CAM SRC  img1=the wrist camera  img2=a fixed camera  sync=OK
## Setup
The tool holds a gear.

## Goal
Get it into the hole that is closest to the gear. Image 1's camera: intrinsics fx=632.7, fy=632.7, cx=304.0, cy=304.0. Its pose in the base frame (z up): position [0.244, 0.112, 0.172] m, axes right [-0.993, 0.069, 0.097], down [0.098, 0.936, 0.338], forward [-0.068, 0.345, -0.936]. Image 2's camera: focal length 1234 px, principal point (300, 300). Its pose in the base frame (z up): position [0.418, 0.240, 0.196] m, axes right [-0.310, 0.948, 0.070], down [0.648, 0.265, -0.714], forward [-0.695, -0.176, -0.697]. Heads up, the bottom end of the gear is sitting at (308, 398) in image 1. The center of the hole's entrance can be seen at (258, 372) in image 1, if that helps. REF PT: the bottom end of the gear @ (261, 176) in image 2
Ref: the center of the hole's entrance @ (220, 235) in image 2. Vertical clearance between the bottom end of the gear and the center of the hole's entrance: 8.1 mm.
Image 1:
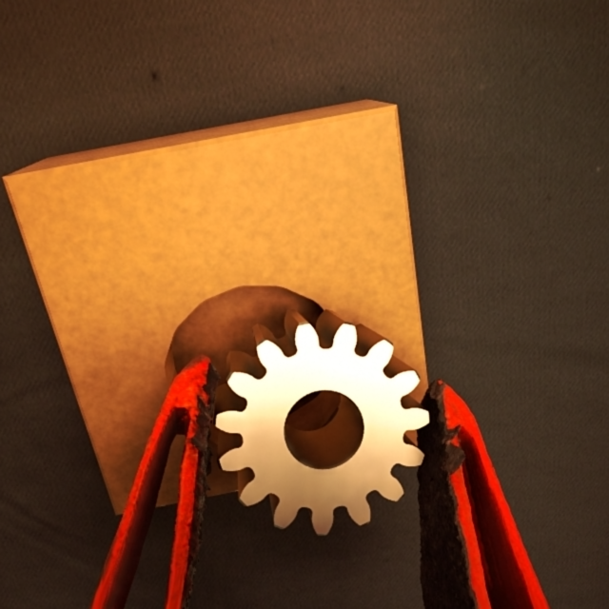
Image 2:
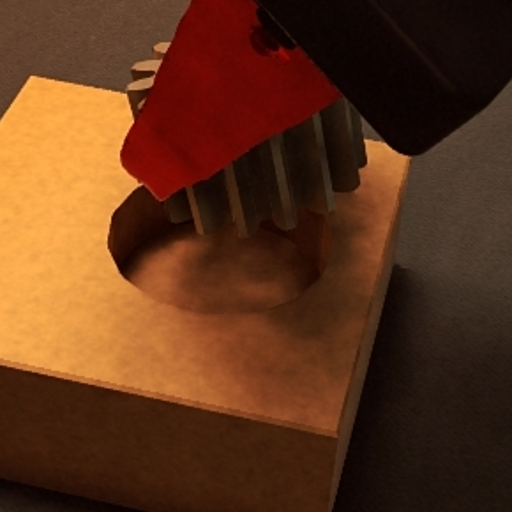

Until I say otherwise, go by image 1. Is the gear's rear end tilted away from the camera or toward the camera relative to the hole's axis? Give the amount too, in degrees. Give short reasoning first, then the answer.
If it were straight, the gear would be seen about 29° from end-on
It's seen about 15° from end-on
Its rear end leans 29 - 15 = 14° toward the camera, so its leading end points away from the camera
So: Toward, 14°
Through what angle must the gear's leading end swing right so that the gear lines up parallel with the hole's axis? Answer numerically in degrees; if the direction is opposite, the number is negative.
3
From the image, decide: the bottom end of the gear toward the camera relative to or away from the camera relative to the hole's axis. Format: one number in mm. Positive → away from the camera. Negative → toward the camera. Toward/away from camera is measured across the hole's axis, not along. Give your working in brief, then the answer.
Image 1: leading end at (308, 398), hole at (258, 372)
Image 2: leading end at (261, 176), hole at (220, 235)
Let g be the gap along the axis, d the offset away from image 1's camera, and s the offset to the right in image 1
s ≈ 10.7 mm
In image 1 it looks 6.9 mm out along the axis: 0.44 g + 0.9 d - 0.07 s = 6.9
In image 2 it looks 11.9 mm out along the axis: 0.75 g - 0.19 d + 0.63 s = 11.9
Solving: g = 8.0 mm, d = 4.6 mm
So: 4.6
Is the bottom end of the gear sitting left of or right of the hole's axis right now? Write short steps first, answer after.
Leading end at (308, 398), hole at (258, 372)
Gap along the axis ≈ 8.1 mm
Pushed straight in, it lands at (304, 382)
Its miss has a component of 44.2 px right
Scale that way ≈ 4.13 px/mm
Offset = 44.2 / 4.13 = 10.7 mm
So: Right
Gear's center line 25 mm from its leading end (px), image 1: (324, 429)
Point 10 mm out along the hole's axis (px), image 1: (259, 391)
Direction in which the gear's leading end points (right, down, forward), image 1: [-0.12, -0.09, 0.99]
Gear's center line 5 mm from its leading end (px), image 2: (256, 155)
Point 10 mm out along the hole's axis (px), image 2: (222, 196)
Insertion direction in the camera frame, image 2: [-0.07, 0.71, 0.70]
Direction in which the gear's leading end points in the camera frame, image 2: [0.16, 0.78, 0.60]
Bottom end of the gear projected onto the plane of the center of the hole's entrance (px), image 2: (259, 208)
